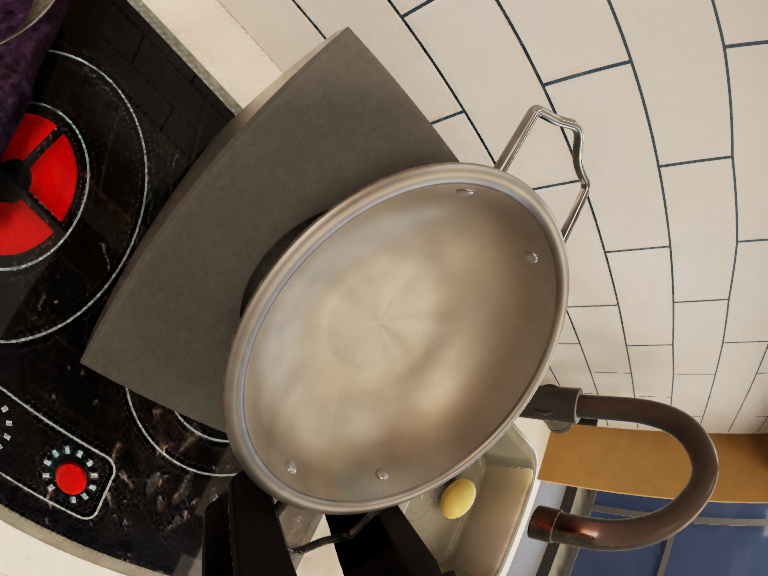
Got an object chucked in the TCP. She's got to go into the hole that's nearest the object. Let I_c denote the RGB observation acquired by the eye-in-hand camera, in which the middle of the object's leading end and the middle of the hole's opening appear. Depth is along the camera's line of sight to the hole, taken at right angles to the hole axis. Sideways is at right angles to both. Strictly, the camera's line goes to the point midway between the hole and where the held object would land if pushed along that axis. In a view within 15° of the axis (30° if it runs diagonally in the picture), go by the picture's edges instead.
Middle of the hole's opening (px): (364, 318)
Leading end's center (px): (378, 321)
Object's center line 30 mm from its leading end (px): (436, 376)
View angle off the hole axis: 40°
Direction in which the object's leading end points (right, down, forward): [-0.48, -0.38, 0.80]
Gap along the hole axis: 6.2 mm
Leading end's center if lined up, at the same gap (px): (370, 330)
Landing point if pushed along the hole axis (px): (372, 309)
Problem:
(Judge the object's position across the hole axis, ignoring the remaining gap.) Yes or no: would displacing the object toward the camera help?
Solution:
No
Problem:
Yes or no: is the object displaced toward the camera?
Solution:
Yes
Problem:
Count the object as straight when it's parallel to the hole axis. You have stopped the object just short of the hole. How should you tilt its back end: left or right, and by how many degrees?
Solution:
Left, 11°
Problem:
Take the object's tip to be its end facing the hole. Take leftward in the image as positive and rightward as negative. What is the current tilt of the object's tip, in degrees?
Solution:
11°
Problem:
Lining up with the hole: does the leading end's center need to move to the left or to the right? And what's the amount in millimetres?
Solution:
Left, 3.4 mm
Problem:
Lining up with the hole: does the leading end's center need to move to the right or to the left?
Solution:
Left
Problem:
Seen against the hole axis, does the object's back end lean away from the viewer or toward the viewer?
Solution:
Toward
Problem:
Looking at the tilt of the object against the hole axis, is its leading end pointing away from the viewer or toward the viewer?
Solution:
Away
